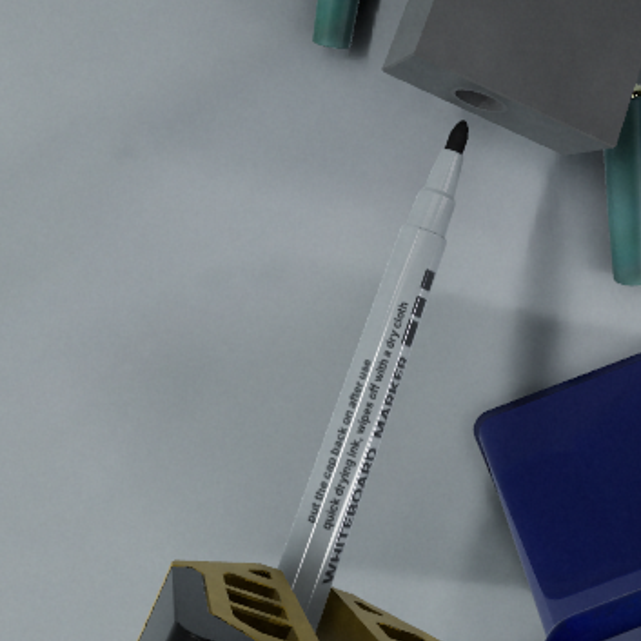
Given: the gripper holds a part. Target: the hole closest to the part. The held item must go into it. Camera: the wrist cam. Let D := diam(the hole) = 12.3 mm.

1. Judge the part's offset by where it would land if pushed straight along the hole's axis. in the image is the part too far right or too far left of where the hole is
too far left

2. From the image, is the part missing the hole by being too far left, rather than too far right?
Yes

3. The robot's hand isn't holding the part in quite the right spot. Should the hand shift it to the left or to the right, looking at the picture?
It should shift it to the right.
